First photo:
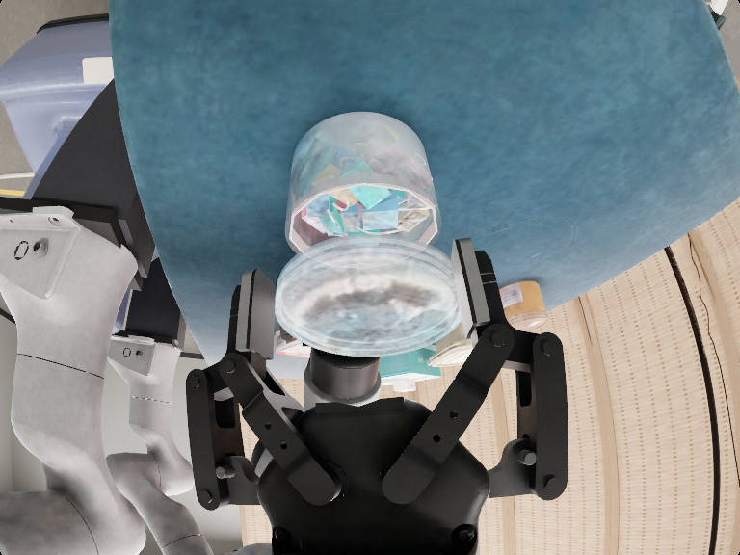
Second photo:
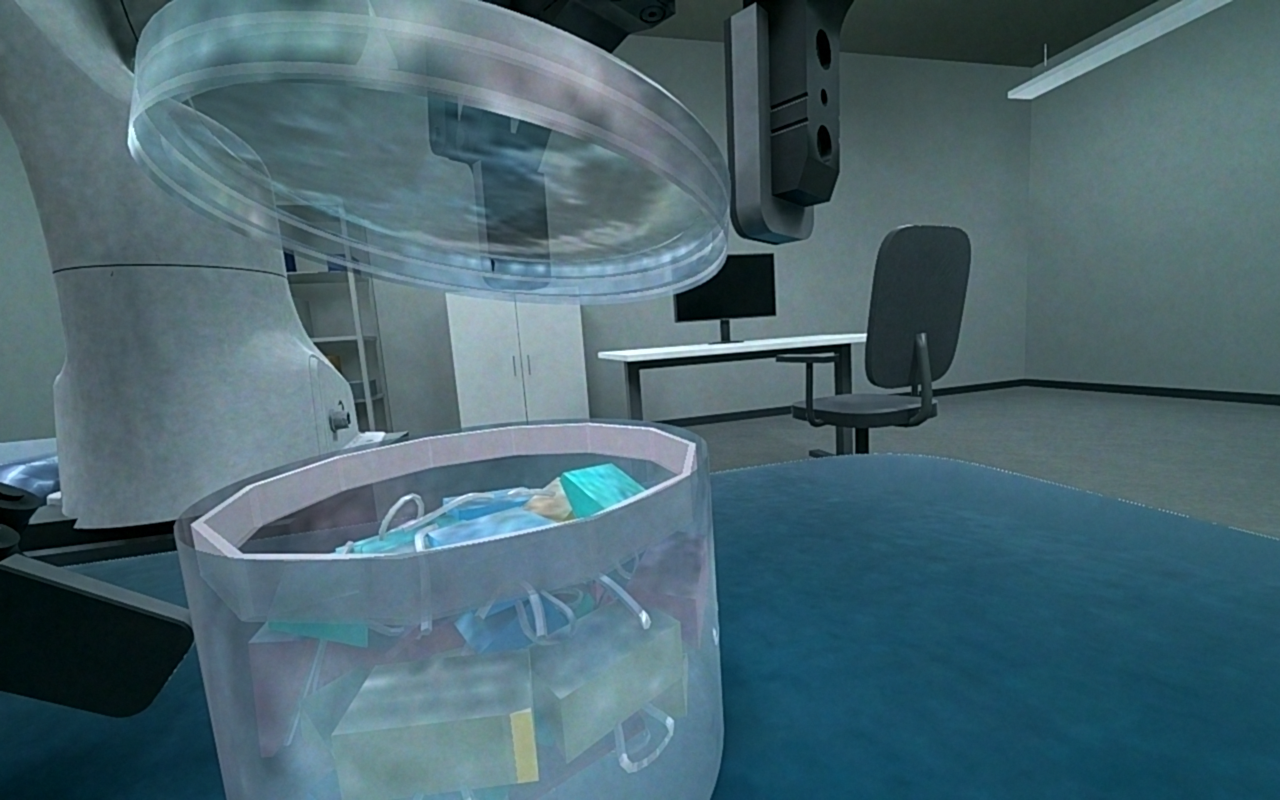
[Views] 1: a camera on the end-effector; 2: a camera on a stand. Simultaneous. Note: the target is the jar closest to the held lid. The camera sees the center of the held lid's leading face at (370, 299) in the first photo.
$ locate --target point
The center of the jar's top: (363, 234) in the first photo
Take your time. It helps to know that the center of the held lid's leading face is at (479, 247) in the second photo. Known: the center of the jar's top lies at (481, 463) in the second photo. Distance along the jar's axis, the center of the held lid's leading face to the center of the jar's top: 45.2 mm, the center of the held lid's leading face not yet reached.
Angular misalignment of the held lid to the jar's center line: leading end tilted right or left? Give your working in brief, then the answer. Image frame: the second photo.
Leading end at (479, 247)
10 mm back along its center line: (482, 200)
If it were straight, that would be at (473, 197)
The difference has a component of 9.0 px right
At about 5.08 px/mm, that's 9.0 / 5.08 = 1.8 mm
Its tail end leans asin(1.8 / 10) = 10° that way, so its leading end points left
Answer: left

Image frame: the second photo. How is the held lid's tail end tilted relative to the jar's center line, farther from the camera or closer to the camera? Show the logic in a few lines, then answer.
Leading end at (479, 247)
10 mm back along its center line: (482, 200)
If it were straight, that would be at (473, 197)
The difference has a component of 1.5 px farther from the camera
At about 1.39 px/mm, that's 1.5 / 1.39 = 1.1 mm
Its tail end leans asin(1.1 / 10) = 6° that way, so its leading end points closer to the camera
Answer: farther
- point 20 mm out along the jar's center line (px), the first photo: (365, 262)
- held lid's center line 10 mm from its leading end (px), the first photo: (370, 315)
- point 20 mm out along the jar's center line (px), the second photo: (470, 371)
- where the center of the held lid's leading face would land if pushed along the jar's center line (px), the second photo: (502, 460)
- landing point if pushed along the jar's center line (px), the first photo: (365, 230)
